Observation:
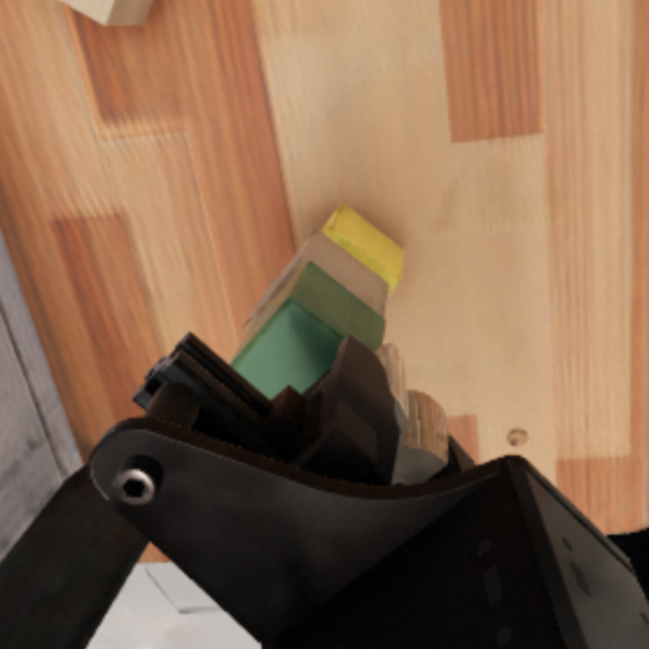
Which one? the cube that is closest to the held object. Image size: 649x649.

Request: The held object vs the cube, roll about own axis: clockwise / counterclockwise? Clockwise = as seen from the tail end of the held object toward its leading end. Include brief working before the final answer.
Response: Across its leading end, its midline runs from (337, 426) to (419, 376)
Matched to the cube, that would run from (346, 434) to (410, 367)
So it's rolled about 16° clockwise
Final answer: Clockwise
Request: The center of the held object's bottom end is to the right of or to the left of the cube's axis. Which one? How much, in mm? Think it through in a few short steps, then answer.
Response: Leading end at (377, 401), cube at (300, 372)
Gap along the axis ≈ 6.6 mm
Pushed straight on, it lands at (379, 388)
Its miss has a component of 80.4 px right
Scale that way ≈ 4.02 px/mm
Offset = 80.4 / 4.02 = 20.0 mm
Final answer: Right, 20.0 mm
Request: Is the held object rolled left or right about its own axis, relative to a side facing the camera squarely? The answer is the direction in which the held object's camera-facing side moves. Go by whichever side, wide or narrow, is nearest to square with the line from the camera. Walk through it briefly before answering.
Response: Across its leading end, its midline runs from (337, 426) to (419, 376)
Square to the camera, that would run from (327, 400) to (427, 402)
So it's rolled about 36° left
Final answer: Left
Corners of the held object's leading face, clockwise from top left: (306, 389), (390, 337), (447, 413), (366, 460)
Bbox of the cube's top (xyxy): [220, 295, 382, 441]
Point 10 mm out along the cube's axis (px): (293, 392)
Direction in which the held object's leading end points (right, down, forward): [-0.02, -0.38, 0.92]
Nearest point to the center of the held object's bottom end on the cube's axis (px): (296, 385)
